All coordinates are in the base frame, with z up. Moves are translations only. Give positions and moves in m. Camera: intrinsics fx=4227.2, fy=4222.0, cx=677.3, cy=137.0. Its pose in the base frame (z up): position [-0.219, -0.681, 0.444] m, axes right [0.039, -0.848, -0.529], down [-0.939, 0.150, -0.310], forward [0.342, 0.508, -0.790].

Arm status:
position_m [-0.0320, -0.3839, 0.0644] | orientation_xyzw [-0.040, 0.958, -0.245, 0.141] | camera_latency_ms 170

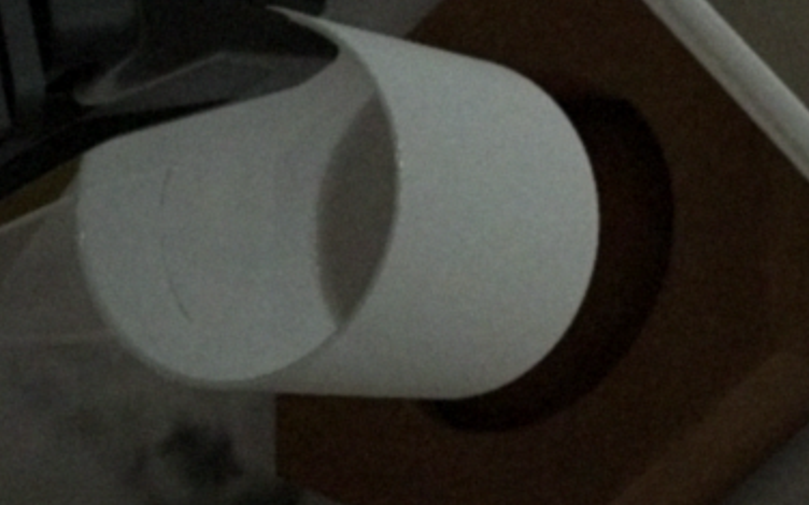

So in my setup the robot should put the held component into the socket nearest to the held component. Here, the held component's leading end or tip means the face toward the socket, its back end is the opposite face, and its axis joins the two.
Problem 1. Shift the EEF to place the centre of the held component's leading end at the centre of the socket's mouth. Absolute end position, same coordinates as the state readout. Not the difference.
[-0.0313, -0.3844, 0.0529]

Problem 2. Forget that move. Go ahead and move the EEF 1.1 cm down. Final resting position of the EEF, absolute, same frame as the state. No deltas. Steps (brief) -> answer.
Now at [-0.0320, -0.3839, 0.0644]
Move by [0.0000, 0.0000, -0.0110]
x: -0.0320 + 0.0000 = -0.0320
y: -0.3839 + 0.0000 = -0.3839
z: 0.0644 - 0.0110 = 0.0534
Answer: [-0.0320, -0.3839, 0.0534]
